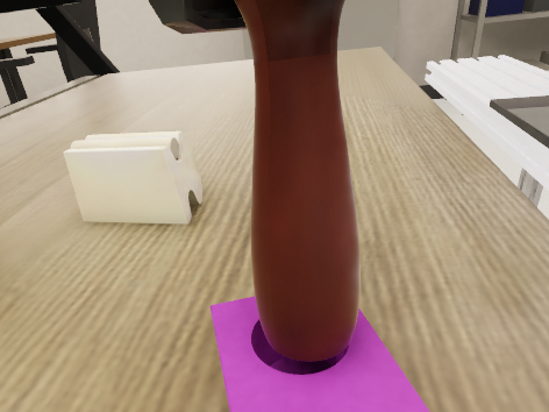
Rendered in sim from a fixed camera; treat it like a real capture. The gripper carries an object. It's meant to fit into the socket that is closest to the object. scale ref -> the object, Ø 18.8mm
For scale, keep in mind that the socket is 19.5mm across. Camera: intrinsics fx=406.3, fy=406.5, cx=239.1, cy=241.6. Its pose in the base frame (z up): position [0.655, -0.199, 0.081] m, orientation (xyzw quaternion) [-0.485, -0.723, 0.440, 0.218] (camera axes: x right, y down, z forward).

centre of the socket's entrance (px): (299, 335)
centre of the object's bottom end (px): (308, 333)
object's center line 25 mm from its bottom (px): (302, 214)
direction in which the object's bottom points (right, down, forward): [0.11, 0.89, 0.44]
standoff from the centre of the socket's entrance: 0.002 m
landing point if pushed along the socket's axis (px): (308, 340)
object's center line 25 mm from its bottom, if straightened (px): (304, 219)

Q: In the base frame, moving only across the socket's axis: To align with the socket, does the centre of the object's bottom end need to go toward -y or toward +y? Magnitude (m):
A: 0.002 m -y

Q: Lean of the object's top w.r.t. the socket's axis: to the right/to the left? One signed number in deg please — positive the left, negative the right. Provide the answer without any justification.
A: 1

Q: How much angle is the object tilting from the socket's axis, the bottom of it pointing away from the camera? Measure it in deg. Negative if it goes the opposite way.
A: -5

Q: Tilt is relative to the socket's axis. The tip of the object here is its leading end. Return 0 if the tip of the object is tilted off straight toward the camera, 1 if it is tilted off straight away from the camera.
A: 0

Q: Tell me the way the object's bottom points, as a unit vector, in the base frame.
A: [0.08, 0.04, -1.00]

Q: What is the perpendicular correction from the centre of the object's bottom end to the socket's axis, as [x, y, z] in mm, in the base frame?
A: [-0.8, -2.1, 0.0]

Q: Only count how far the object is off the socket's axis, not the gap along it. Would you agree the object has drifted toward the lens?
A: Yes

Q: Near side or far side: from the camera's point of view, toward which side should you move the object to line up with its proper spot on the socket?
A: Far side

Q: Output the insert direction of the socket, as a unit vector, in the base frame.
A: [0.00, 0.00, -1.00]
